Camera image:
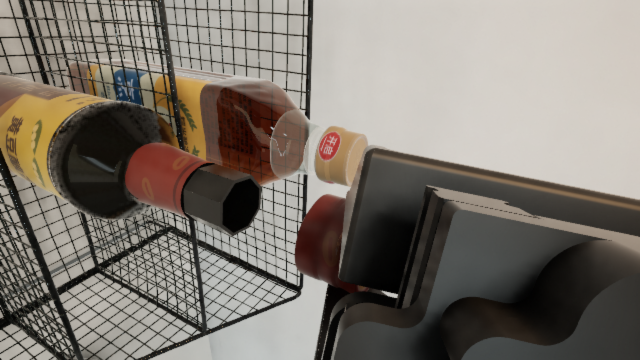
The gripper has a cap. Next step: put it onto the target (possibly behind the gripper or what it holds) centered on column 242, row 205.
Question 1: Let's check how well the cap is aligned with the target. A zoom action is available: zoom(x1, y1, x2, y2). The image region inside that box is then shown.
zoom(200, 100, 410, 310)
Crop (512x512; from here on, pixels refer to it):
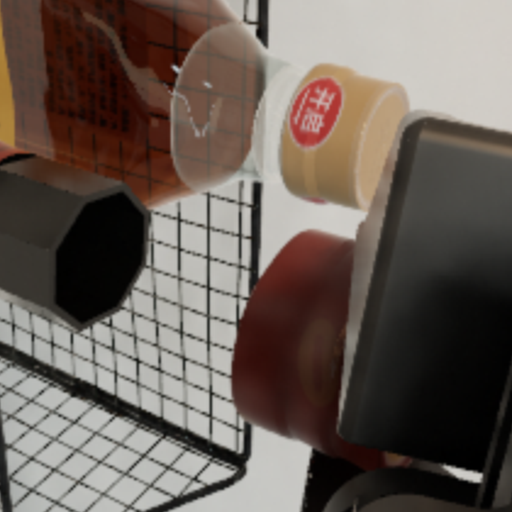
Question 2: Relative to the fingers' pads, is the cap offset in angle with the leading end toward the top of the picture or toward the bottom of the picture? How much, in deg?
1° down
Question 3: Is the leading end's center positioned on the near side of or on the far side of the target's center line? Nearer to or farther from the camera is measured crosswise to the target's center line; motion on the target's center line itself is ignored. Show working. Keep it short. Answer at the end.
Leading end at (280, 322), target at (103, 257)
Gap along the axis ≈ 34.7 mm
Pushed straight on, it lands at (110, 261)
Its miss has a component of 8.2 px to the far side
Scale that way ≈ 3.45 px/mm
Offset = 8.2 / 3.45 = 2.4 mm
Answer: Far side
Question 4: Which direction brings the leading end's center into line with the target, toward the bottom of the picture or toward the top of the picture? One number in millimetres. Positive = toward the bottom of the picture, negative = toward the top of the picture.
-0.1
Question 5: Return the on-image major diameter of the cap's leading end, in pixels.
203
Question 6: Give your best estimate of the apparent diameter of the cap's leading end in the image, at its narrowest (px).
83
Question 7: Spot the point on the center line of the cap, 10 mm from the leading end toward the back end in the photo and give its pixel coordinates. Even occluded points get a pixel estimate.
(336, 343)
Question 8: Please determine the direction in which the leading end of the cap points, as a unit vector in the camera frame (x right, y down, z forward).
[-0.86, -0.24, 0.44]
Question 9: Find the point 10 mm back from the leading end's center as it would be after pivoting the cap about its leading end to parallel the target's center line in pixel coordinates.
(336, 343)
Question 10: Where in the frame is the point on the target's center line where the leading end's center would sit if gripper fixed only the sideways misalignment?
(274, 320)
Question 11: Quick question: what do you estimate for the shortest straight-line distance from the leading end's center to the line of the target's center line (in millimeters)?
2.4
